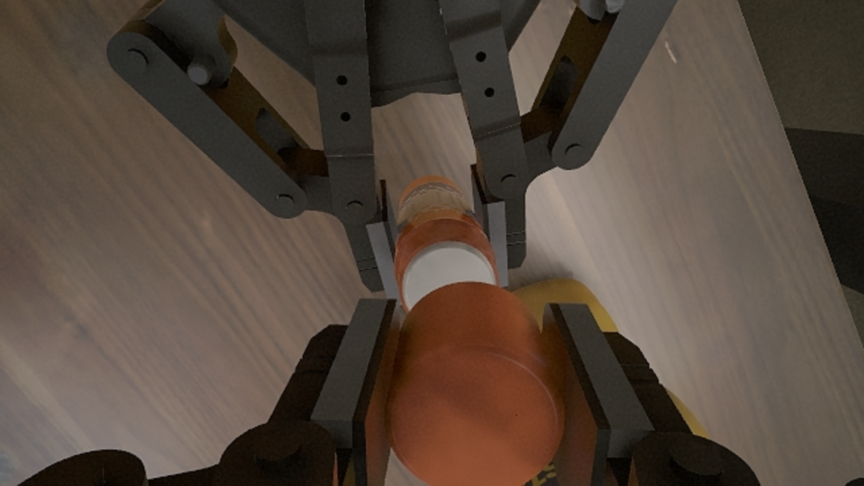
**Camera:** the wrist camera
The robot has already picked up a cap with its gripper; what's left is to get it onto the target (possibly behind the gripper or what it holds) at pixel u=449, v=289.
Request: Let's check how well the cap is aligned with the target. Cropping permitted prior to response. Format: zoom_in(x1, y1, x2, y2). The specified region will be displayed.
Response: zoom_in(290, 176, 600, 486)
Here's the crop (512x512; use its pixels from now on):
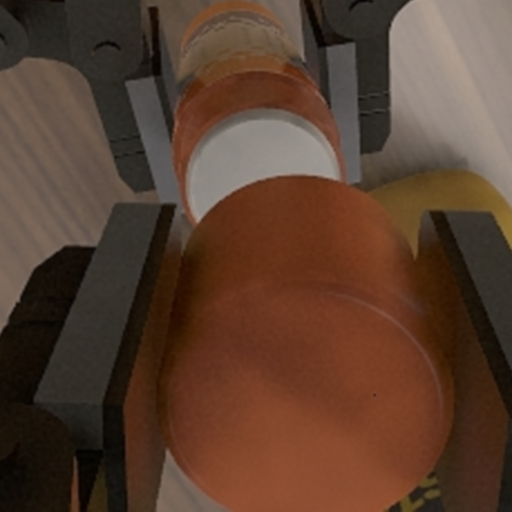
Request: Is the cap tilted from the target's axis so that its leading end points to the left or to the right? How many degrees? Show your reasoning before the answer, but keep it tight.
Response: Leading end at (297, 284)
20 mm back along its center line: (303, 384)
If it were straight, that would be at (318, 378)
The difference has a component of 15.6 px to the left
At about 10.61 px/mm, that's 15.6 / 10.61 = 1.5 mm
Its tail end leans asin(1.5 / 20) = 4° that way, so its leading end points to the right
Final answer: 4° right
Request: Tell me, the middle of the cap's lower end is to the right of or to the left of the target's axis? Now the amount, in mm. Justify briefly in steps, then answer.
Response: Leading end at (297, 284), target at (263, 187)
Gap along the axis ≈ 28.8 mm
Pushed straight on, it lands at (277, 196)
Its miss has a component of 12.3 px to the right
Scale that way ≈ 6.87 px/mm
Offset = 12.3 / 6.87 = 1.8 mm
Final answer: 1.8 mm right
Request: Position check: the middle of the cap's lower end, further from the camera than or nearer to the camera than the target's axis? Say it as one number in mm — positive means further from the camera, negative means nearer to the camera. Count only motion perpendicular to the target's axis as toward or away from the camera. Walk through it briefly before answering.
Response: Leading end at (297, 284), target at (263, 187)
Gap along the axis ≈ 28.8 mm
Pushed straight on, it lands at (277, 196)
Its miss has a component of 11.6 px further from the camera
Scale that way ≈ 6.43 px/mm
Offset = 11.6 / 6.43 = 1.8 mm
Final answer: 1.8
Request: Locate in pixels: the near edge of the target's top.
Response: (248, 113)
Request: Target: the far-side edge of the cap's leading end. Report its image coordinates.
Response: (317, 385)
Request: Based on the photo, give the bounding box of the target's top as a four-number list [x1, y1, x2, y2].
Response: [185, 113, 340, 258]
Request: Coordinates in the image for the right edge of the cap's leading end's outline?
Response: (415, 265)
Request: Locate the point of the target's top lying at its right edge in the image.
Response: (340, 172)
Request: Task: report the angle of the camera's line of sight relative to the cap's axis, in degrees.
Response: 28
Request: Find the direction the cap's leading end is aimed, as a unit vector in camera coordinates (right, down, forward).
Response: [0.04, -0.29, 0.96]
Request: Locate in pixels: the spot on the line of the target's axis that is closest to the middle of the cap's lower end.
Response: (279, 273)
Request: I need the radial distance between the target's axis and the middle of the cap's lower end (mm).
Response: 2.5
